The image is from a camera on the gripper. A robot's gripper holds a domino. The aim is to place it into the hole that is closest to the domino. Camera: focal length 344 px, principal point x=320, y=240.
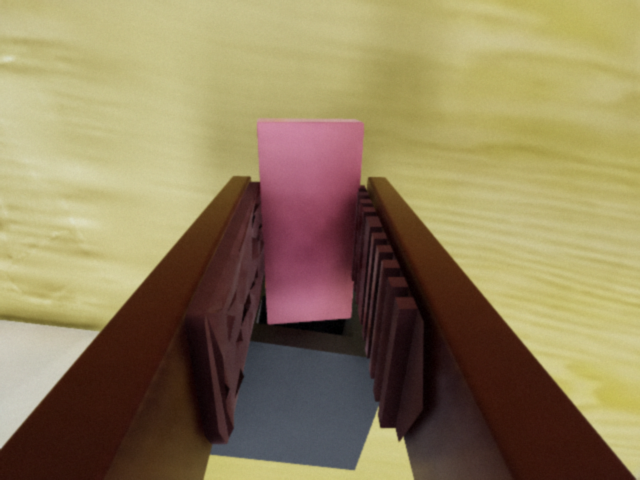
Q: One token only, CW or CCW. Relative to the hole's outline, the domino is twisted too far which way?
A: CCW
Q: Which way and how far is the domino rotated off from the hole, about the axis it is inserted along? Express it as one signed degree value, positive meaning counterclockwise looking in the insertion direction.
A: +7.5°
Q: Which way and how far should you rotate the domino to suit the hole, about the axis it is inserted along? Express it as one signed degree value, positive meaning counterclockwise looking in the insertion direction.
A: -7.5°
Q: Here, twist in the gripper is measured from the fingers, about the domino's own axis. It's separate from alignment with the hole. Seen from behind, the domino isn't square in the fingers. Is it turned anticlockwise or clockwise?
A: anticlockwise
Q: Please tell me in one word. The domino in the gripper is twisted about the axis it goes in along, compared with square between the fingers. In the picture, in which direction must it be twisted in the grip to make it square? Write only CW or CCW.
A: CW
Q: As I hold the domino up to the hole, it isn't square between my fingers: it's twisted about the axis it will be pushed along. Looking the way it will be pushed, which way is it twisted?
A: Counterclockwise
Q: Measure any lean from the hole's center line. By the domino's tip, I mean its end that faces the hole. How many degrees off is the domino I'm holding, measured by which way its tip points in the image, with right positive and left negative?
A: 9.9°
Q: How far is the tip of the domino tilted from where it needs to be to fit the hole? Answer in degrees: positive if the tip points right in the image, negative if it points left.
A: +9.9°
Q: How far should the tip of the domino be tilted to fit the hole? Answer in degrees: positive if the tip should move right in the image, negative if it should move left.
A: -9.9°
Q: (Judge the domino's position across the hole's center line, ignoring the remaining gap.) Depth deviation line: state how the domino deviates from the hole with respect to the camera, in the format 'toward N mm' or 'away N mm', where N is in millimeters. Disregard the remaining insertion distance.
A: toward 4.6 mm
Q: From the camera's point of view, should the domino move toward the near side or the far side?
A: Toward the far side.
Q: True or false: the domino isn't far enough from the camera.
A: True
